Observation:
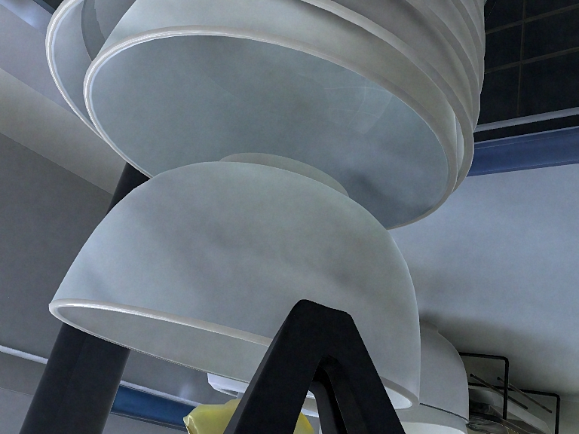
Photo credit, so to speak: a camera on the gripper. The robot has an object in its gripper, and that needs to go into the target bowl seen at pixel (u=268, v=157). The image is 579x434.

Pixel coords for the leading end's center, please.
[281, 189]

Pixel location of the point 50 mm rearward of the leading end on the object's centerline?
[243, 326]

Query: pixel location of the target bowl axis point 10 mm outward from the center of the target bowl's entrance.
[260, 184]

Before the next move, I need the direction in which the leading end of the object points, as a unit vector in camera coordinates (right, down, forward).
[0.24, -0.90, 0.37]

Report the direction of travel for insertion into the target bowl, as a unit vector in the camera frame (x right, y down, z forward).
[0.24, -0.90, 0.36]

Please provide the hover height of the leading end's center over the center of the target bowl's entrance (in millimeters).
1.5 mm

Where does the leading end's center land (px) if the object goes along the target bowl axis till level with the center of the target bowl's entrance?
[282, 185]

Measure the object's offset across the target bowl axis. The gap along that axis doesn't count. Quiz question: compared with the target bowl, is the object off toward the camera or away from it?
Away from it

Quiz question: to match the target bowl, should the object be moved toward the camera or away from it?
Toward it
